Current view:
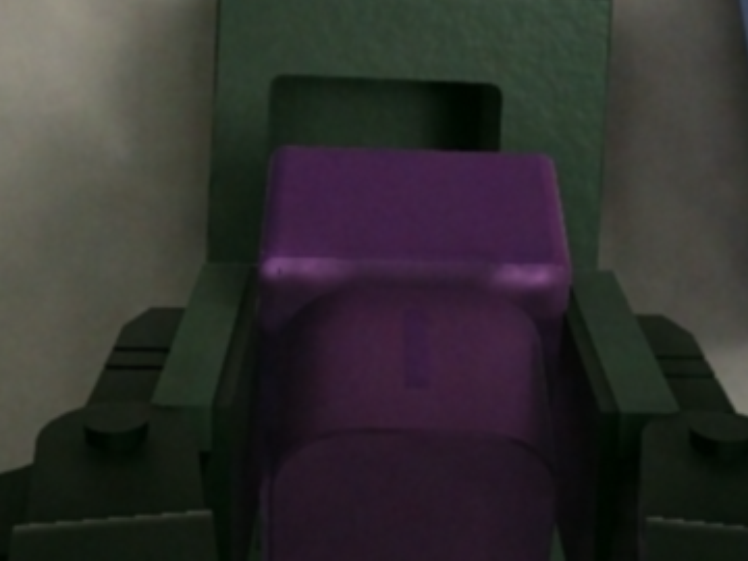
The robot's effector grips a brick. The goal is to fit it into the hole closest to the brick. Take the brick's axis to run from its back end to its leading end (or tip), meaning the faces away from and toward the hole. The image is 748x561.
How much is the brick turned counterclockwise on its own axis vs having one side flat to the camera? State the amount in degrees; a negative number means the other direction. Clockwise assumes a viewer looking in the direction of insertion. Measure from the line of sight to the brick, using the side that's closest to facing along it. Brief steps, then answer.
Across its leading end, its midline runs from (271, 365) to (528, 371)
Square to the camera, that would run from (271, 370) to (528, 366)
So it's rolled about 3° clockwise
Answer: -3
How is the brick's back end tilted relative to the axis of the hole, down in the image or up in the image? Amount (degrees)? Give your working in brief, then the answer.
Leading end at (400, 368)
20 mm back along its center line: (401, 504)
If it were straight, that would be at (421, 420)
The difference has a component of 92.0 px down in the image
At about 9.49 px/mm, that's 92.0 / 9.49 = 9.7 mm
Its back end leans asin(9.7 / 20) = 29° that way, so its leading end points up in the image
Answer: Down, 29°
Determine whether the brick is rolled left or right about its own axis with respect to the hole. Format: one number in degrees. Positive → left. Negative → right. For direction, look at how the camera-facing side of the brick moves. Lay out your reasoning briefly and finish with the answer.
Across its leading end, its midline runs from (271, 365) to (528, 371)
Matched to the hole, that would run from (271, 361) to (527, 375)
So it's rolled about 2° left
Answer: 2
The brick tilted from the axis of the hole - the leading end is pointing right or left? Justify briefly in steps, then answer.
Leading end at (400, 368)
20 mm back along its center line: (401, 504)
If it were straight, that would be at (421, 420)
The difference has a component of 16.7 px left
At about 9.6 px/mm, that's 16.7 / 9.6 = 1.7 mm
Its back end leans asin(1.7 / 20) = 5° that way, so its leading end points right
Answer: Right
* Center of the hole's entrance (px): (375, 317)
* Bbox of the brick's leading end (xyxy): [270, 144, 555, 550]
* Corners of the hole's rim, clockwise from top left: (269, 73), (503, 83), (477, 552), (248, 551)
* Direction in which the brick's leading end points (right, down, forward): [-0.01, -0.53, 0.85]
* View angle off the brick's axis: 44°
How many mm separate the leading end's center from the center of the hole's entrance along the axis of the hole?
Unclear from nearly end-on: about 12 to 33 mm. A side view would settle it.
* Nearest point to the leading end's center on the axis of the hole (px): (395, 366)
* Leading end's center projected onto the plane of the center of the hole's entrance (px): (379, 318)
